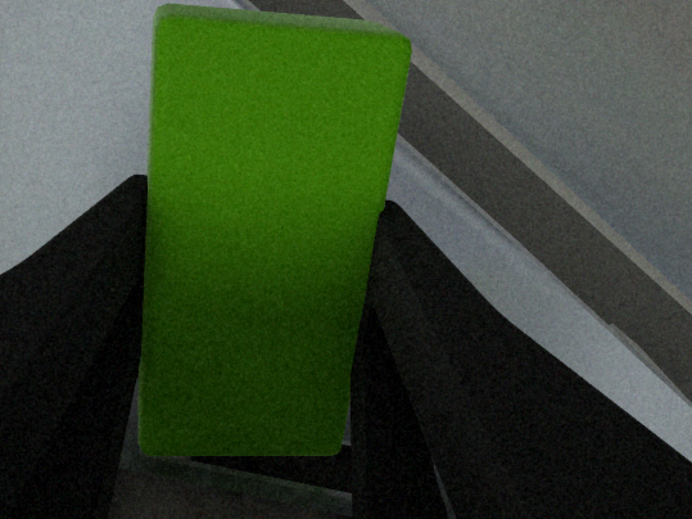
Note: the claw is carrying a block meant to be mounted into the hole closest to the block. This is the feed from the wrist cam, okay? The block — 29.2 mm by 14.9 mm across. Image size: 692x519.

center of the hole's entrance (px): (272, 452)
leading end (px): (236, 430)
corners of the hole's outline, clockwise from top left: (192, 415), (377, 451), (369, 497), (160, 454)
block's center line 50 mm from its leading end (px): (272, 89)
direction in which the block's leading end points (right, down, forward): [-0.09, 0.90, 0.43]
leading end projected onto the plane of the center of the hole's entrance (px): (234, 447)

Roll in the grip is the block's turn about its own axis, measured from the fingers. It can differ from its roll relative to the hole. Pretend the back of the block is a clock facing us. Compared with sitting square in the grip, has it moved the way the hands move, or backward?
It has moved backward, 9°.

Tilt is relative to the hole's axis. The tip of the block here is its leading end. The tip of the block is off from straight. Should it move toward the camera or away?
toward

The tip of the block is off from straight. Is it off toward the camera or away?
away

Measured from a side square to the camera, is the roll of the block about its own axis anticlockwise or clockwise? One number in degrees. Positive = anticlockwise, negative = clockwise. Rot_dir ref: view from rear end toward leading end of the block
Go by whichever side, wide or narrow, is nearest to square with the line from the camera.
10

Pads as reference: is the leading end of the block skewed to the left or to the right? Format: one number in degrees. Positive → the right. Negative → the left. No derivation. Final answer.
0

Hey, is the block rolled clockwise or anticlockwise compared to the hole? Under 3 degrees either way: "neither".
anticlockwise

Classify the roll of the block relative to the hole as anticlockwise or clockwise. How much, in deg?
anticlockwise, 22 degrees

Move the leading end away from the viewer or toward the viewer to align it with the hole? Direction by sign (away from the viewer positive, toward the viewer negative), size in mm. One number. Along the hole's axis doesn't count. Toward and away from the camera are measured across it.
-0.1
